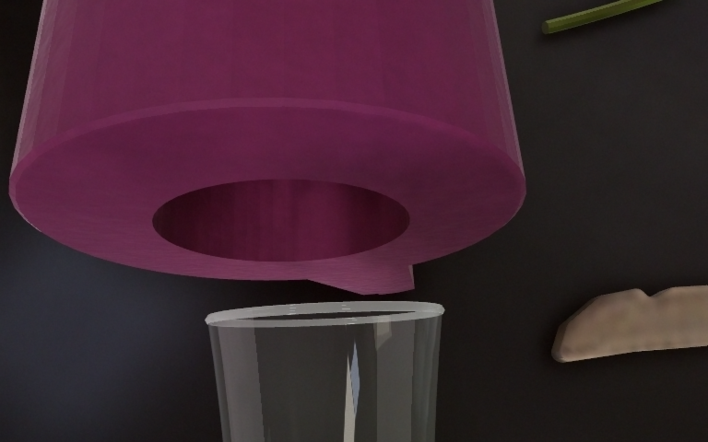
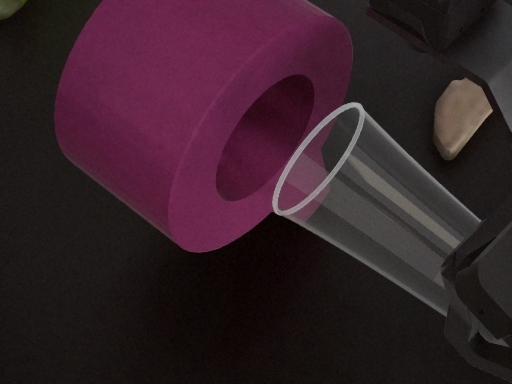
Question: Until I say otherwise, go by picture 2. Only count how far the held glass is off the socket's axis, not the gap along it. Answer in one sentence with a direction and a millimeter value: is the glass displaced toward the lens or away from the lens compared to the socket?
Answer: It is displaced 8 mm away from the lens.
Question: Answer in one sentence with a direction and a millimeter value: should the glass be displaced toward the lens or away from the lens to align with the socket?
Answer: It should be displaced 8 mm toward the lens.
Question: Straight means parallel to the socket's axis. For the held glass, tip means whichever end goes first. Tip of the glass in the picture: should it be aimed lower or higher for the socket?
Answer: lower
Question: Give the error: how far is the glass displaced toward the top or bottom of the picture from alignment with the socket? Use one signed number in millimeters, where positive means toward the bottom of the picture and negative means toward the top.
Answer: -5 mm
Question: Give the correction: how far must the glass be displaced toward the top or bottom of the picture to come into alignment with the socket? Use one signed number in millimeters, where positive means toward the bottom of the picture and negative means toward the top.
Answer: +5 mm
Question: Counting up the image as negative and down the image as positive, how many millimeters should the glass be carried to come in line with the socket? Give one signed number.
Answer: +5 mm
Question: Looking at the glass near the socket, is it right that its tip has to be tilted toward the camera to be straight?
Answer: No
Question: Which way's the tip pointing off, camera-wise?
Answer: Toward the camera.
